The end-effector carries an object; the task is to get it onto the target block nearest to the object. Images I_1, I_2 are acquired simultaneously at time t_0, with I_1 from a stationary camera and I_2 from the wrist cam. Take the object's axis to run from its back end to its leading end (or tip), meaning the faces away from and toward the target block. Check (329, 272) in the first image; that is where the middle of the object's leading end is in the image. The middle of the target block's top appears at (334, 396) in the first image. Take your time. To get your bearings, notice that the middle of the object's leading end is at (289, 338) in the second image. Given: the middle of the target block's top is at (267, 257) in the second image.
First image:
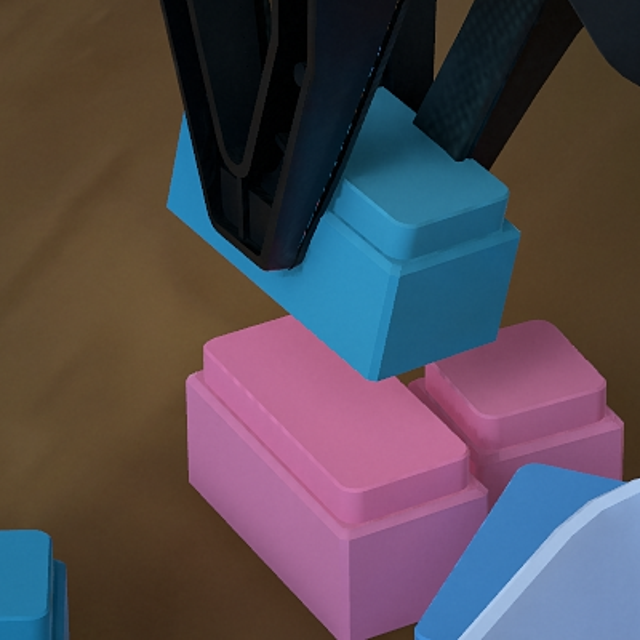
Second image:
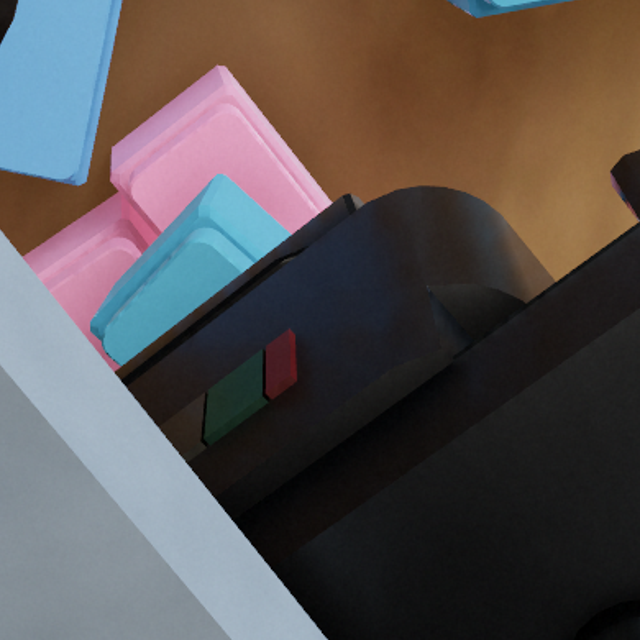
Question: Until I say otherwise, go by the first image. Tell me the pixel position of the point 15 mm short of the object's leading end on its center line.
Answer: (351, 168)
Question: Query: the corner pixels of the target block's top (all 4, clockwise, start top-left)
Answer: (194, 341), (323, 302), (478, 452), (346, 495)
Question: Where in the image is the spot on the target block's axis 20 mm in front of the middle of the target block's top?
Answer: (333, 253)
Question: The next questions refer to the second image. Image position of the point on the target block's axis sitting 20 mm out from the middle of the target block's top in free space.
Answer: (283, 307)
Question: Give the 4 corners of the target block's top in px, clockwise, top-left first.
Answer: (118, 188), (230, 101), (405, 322), (300, 401)
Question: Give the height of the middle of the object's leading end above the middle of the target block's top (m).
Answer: 0.013 m
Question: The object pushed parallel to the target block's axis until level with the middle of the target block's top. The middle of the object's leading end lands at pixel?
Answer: (278, 304)
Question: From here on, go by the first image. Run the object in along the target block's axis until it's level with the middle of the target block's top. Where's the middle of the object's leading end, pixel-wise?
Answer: (330, 366)
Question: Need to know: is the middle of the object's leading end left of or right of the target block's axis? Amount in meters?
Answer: 0.000 m
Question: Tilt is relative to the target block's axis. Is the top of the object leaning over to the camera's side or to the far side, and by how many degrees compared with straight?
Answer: To the camera's side, 2.4 degrees.
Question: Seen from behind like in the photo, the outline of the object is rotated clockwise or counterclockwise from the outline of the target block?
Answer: counterclockwise
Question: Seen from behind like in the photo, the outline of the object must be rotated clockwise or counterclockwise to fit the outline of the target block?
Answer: clockwise
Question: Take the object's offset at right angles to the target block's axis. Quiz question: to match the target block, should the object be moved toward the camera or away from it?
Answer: Toward it
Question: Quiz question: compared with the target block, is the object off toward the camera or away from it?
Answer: Away from it
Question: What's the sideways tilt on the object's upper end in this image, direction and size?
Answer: Right, 10.1°
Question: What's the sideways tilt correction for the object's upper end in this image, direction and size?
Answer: Left, 10.1°
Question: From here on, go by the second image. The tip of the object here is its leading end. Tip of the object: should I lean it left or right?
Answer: Left.
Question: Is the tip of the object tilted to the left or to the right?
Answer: The tip is tilted to the right.
